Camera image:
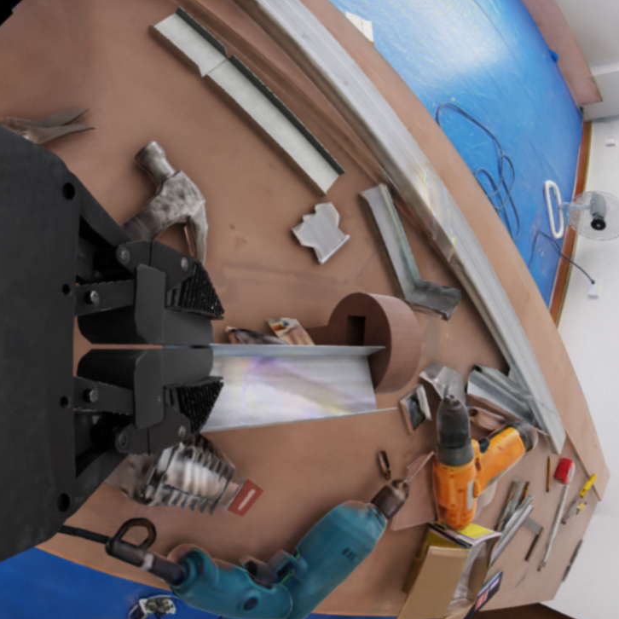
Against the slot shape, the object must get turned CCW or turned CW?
CW
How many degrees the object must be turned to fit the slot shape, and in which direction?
23° clockwise
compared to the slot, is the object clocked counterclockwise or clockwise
counterclockwise
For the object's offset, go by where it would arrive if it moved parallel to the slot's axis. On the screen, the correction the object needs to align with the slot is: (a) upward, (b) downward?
(a) upward
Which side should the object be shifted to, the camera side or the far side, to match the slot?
The far side, 30.9 mm.
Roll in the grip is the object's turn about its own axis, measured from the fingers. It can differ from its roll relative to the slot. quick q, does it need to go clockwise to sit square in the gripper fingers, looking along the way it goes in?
yes
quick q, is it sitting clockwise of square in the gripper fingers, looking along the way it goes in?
no
